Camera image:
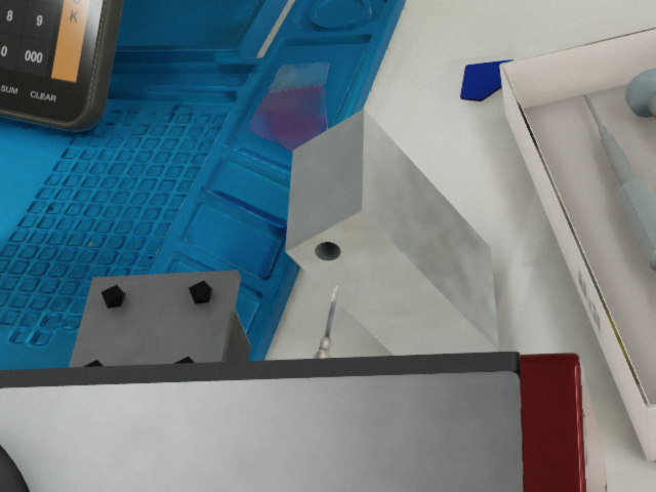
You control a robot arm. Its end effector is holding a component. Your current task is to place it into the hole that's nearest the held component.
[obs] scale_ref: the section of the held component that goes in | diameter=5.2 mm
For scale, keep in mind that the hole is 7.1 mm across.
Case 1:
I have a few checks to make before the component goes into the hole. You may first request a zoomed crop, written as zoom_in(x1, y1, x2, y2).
zoom_in(260, 220, 430, 390)
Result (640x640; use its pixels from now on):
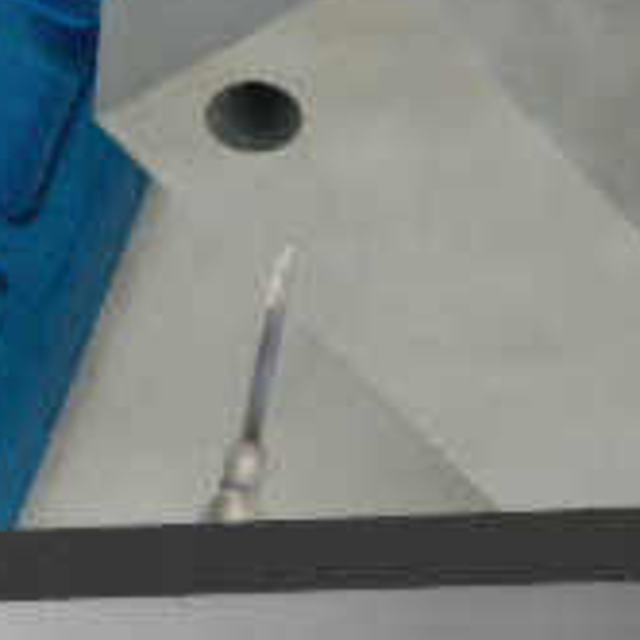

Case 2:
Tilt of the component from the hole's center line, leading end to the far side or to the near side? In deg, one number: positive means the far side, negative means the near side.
0

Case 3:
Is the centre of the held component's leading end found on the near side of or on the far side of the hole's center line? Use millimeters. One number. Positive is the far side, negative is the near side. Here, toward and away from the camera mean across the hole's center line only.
3.2

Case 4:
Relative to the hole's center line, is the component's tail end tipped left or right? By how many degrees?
Left, 6°
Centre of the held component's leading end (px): [288, 250]
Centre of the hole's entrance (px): [253, 117]
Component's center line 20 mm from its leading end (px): [248, 450]
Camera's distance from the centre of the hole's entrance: 37.3 cm
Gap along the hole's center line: 10.4 mm
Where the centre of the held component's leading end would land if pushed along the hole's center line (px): [291, 150]
